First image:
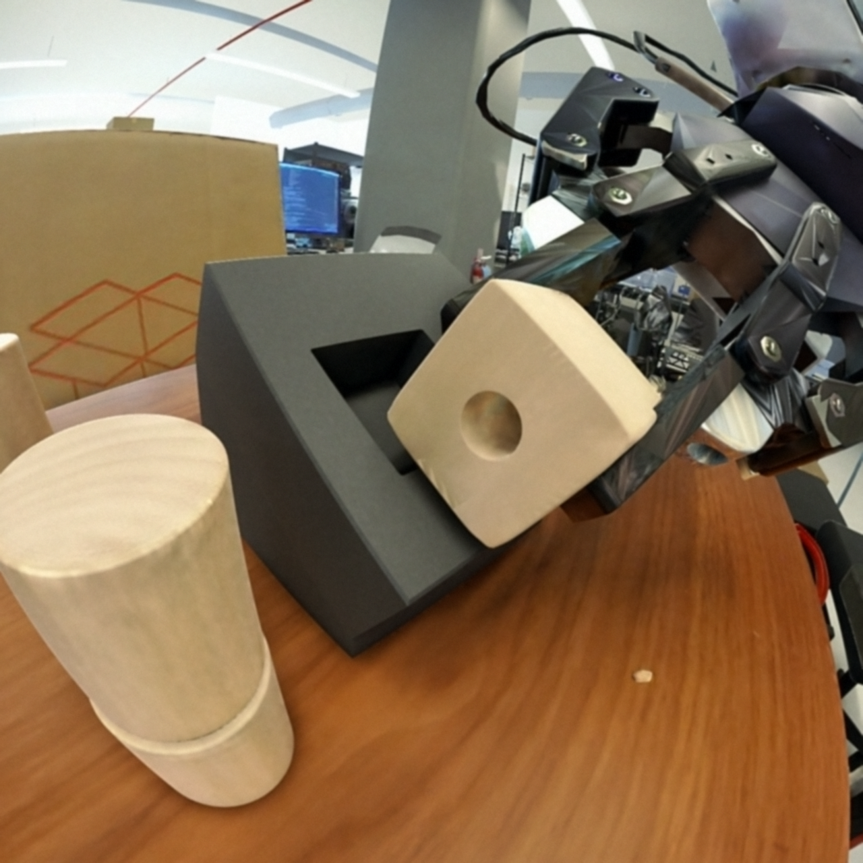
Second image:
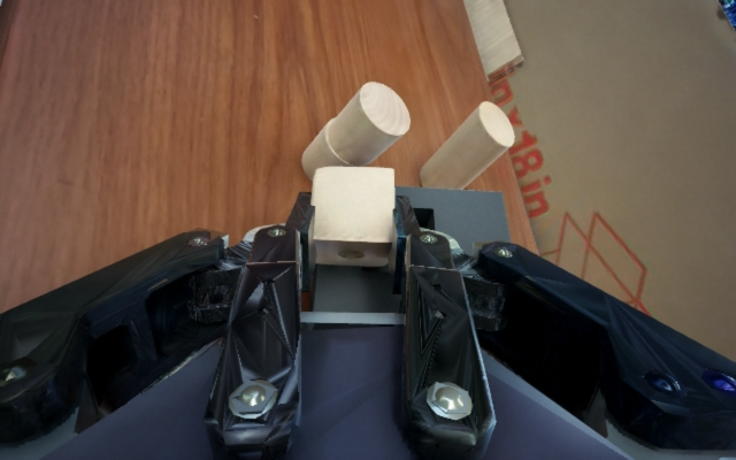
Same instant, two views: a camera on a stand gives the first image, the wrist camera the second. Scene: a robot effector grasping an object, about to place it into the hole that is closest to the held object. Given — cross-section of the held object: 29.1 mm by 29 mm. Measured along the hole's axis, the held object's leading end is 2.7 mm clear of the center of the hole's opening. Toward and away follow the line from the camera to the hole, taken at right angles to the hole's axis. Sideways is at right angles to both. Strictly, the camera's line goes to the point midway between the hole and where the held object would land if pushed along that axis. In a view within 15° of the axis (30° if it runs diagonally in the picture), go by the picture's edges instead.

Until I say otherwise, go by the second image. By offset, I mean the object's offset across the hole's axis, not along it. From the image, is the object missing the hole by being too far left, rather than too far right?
Yes

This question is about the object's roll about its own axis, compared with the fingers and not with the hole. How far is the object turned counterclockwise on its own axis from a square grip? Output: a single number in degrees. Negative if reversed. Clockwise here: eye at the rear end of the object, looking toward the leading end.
-1

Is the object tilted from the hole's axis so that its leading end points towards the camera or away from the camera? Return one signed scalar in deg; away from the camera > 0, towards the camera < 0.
7

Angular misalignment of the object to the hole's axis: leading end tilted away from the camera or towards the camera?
Away

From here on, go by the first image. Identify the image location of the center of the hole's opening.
[411, 389]

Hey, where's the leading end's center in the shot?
[479, 461]

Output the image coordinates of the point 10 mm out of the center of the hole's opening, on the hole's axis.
[433, 355]

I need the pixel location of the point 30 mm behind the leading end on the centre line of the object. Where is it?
[593, 348]

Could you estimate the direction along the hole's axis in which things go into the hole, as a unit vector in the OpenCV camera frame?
[-0.44, 0.58, 0.69]

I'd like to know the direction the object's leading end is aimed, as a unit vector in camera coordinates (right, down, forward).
[-0.52, 0.61, 0.60]

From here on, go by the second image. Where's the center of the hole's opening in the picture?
[399, 238]

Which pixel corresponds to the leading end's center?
[351, 232]

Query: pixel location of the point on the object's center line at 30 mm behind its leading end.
[353, 201]

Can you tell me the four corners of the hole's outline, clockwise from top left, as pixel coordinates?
[363, 205], [433, 208], [438, 274], [361, 270]

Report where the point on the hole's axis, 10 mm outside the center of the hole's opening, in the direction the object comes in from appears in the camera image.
[402, 226]

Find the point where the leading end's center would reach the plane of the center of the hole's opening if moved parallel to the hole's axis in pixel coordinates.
[351, 235]

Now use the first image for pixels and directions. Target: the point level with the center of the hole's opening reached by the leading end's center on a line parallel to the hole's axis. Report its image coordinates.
[471, 469]

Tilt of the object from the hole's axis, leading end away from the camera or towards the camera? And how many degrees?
Towards, 7 degrees
